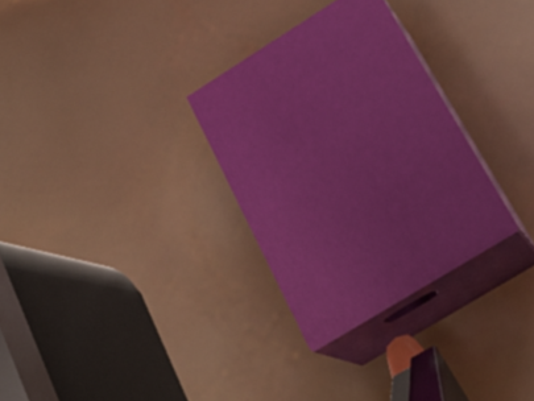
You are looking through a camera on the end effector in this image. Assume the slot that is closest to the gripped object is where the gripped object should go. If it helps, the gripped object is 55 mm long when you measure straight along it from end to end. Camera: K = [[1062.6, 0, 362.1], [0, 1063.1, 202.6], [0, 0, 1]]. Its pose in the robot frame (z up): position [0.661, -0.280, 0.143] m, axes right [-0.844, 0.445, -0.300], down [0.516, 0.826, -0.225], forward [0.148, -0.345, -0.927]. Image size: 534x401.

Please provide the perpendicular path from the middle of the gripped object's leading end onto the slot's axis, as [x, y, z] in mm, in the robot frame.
[-4.9, 0.0, 5.1]
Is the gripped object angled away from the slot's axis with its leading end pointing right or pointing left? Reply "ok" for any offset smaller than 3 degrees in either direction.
ok
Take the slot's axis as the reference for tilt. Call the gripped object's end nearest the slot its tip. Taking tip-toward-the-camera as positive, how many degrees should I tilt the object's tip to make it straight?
10.1 degrees
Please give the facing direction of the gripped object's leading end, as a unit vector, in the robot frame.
[0.02, -0.98, -0.18]
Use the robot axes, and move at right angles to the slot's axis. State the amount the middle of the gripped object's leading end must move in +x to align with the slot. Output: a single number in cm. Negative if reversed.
-0.49
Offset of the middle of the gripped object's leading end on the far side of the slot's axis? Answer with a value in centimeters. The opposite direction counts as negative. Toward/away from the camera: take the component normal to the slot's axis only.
0.59
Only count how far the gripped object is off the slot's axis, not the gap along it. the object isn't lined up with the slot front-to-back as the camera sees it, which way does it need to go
forward, toward the camera
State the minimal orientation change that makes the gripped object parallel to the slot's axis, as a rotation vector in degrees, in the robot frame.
[-10, 0, -1]
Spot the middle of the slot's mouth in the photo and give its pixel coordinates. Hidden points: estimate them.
(411, 307)
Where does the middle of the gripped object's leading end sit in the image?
(396, 338)
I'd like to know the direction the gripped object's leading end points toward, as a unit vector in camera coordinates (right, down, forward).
[-0.40, -0.76, 0.51]
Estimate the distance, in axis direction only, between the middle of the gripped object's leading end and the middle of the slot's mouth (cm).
0.16
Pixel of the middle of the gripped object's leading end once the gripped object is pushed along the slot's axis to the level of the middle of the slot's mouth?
(391, 328)
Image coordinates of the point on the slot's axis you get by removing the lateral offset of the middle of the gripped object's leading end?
(416, 316)
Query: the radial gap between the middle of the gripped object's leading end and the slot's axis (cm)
0.71
